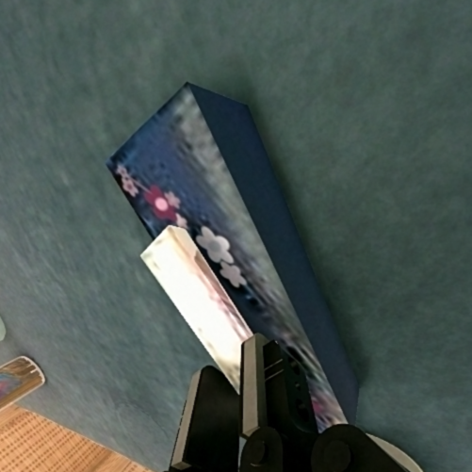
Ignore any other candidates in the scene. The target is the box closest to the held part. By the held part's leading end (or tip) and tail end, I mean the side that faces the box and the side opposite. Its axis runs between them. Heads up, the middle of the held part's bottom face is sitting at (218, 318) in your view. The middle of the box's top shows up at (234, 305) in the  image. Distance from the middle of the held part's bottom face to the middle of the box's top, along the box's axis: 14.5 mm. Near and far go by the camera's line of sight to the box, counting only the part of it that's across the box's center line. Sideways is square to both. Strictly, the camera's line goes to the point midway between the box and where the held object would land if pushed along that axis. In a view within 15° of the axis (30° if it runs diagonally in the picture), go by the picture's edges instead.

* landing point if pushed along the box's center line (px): (234, 303)
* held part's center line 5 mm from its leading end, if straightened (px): (211, 323)
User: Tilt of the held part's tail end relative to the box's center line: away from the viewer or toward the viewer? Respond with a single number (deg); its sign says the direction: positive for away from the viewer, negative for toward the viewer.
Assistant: -14
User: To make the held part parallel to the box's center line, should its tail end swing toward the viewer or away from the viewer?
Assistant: away
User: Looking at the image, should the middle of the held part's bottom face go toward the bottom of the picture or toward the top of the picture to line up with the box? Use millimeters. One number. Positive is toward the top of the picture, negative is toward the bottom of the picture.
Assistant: -0.6
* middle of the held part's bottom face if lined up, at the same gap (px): (218, 319)
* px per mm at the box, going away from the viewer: 1.6
